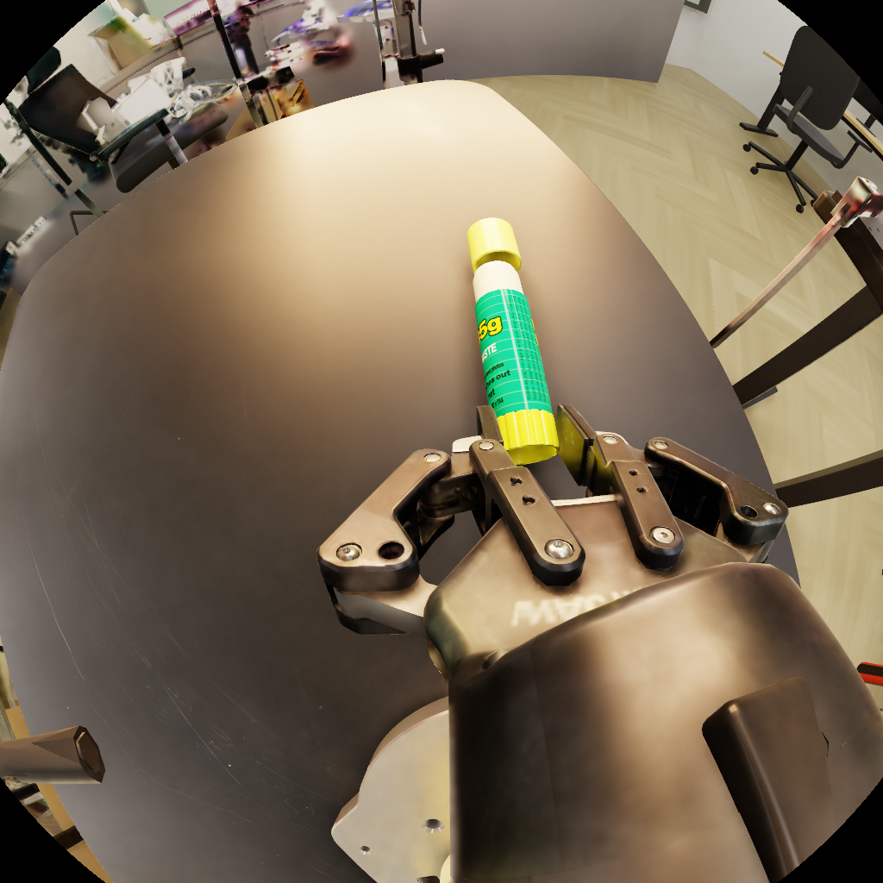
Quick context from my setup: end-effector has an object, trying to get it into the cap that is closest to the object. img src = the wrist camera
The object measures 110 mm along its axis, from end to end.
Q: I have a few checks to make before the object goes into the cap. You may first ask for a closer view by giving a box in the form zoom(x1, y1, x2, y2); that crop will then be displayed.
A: zoom(370, 230, 610, 470)
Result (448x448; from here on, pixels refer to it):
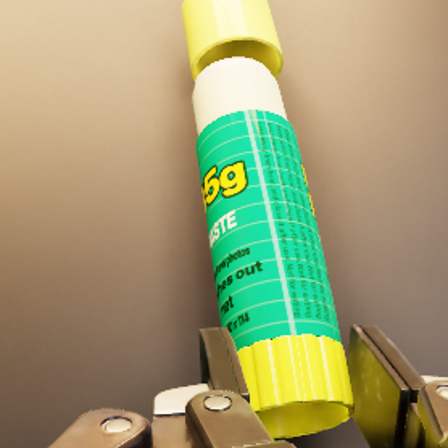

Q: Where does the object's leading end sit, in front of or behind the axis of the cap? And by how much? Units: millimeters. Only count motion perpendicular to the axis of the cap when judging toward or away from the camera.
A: In front, 2.9 mm

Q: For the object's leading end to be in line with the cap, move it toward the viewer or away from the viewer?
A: Away

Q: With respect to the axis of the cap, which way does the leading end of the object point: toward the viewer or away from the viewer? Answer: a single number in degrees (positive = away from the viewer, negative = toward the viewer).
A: 4

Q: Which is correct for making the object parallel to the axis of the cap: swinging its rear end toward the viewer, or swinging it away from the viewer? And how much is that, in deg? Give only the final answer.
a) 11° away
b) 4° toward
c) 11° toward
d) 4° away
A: d
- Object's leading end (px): (233, 84)
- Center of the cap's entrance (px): (237, 68)
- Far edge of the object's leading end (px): (238, 109)
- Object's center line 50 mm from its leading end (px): (259, 213)
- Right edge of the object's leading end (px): (272, 77)
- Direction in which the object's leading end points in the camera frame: [-0.07, -0.94, 0.34]
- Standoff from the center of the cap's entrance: 8.7 mm
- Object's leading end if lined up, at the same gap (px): (242, 88)
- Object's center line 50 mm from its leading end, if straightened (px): (259, 220)
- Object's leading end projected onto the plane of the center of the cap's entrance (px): (229, 63)
